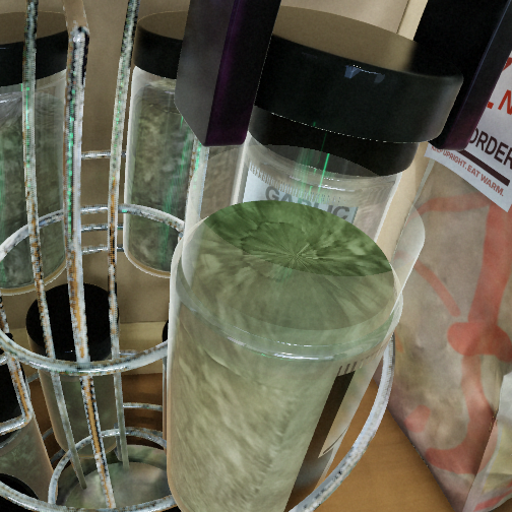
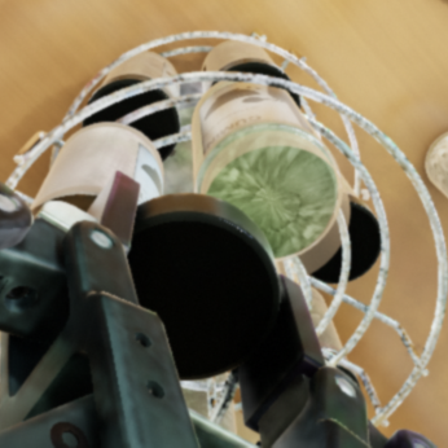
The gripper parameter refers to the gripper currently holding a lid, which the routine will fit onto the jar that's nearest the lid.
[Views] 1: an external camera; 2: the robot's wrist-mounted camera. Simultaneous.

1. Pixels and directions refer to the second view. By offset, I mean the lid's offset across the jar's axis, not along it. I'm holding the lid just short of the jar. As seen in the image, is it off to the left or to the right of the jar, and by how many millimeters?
To the left, 25.4 mm

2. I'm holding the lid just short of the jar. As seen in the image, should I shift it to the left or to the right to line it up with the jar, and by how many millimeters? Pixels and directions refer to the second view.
To the right, 25.4 mm

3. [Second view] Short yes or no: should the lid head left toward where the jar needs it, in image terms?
No

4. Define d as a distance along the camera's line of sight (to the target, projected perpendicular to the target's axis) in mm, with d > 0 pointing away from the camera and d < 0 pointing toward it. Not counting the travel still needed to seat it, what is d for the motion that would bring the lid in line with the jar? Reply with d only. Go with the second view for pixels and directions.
-7.4

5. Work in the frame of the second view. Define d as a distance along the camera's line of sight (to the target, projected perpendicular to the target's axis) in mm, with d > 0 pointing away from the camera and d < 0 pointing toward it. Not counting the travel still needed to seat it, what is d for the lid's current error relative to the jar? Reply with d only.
7.4
